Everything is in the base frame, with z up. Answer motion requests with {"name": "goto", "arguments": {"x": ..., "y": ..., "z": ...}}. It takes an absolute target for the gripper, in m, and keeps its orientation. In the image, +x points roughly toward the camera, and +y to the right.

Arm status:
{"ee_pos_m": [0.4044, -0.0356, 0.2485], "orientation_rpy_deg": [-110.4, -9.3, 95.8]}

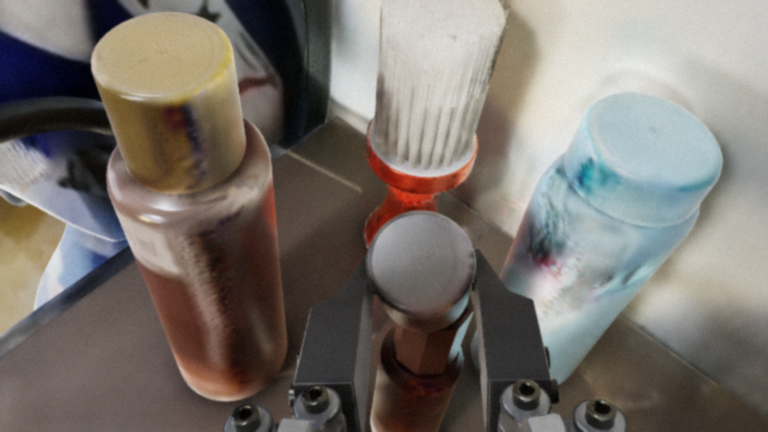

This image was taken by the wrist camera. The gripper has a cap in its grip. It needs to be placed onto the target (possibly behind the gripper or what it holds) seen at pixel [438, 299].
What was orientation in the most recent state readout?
[-110.4, -9.3, 95.8]

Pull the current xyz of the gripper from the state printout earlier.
[0.4044, -0.0356, 0.2485]

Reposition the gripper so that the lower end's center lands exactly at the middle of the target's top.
{"name": "goto", "arguments": {"x": 0.4048, "y": -0.0302, "z": 0.2427}}
